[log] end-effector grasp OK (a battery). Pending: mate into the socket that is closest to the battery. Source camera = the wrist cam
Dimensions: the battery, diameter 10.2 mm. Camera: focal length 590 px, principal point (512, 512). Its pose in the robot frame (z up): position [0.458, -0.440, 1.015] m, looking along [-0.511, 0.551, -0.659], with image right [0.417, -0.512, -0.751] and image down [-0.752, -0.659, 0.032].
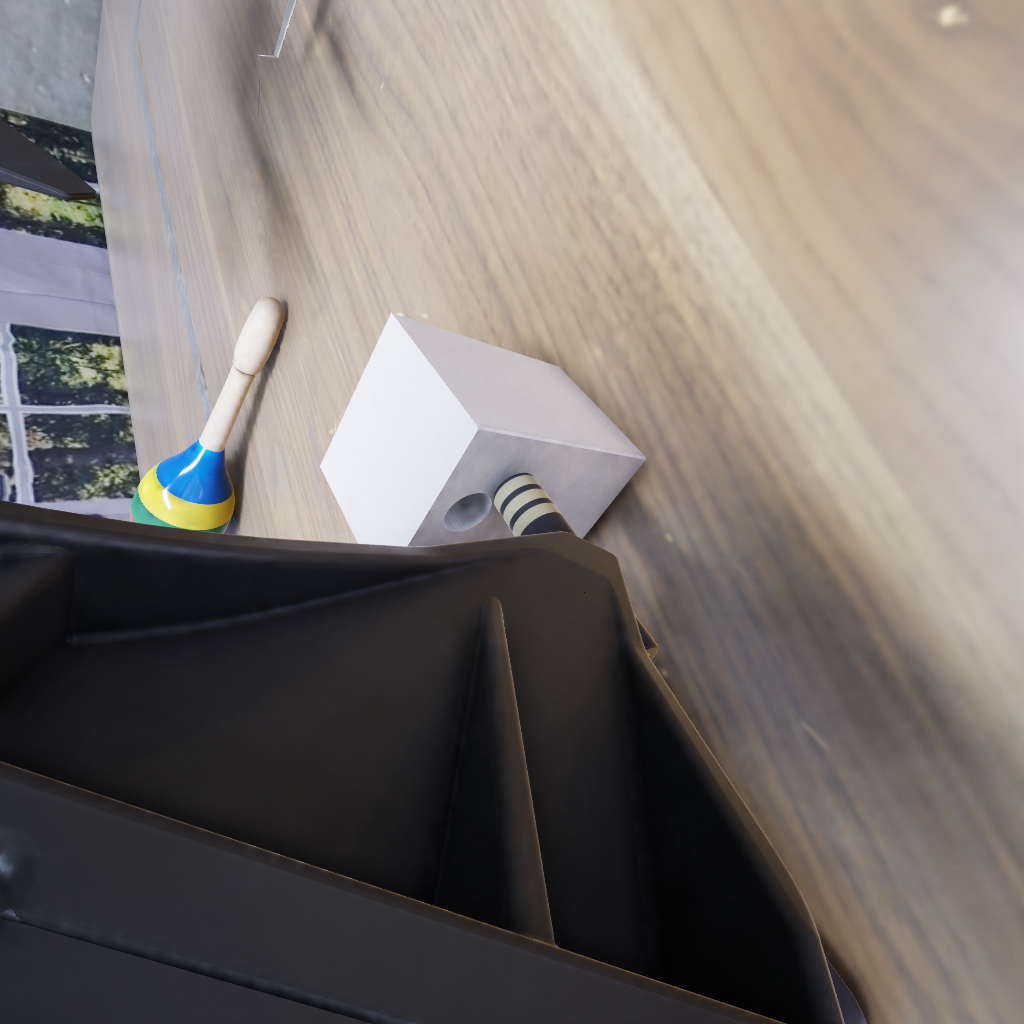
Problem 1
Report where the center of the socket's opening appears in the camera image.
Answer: (468, 512)
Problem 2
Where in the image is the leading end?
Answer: (511, 486)
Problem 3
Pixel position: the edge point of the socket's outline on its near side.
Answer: (458, 500)
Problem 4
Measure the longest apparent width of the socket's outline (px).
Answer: 54
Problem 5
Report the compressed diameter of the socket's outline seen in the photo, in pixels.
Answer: 30
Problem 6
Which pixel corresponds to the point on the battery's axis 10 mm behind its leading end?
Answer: (534, 520)
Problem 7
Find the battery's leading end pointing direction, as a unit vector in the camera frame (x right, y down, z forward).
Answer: [-0.47, -0.70, 0.54]
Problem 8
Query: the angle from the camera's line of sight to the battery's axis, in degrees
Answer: 56
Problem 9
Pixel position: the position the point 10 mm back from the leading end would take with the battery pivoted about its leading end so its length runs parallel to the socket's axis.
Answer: (535, 519)
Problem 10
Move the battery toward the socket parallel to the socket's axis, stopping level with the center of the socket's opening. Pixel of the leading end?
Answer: (508, 483)
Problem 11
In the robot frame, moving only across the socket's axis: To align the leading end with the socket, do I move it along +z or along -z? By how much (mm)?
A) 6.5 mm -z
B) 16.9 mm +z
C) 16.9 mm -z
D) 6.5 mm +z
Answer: D
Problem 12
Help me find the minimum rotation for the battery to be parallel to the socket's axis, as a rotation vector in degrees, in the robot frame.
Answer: [1, 0, 1]
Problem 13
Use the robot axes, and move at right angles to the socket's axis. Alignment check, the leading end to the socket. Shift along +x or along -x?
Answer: -x
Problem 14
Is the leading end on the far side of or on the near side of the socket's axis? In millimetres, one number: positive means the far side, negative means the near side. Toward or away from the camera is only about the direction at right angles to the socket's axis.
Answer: -0.4
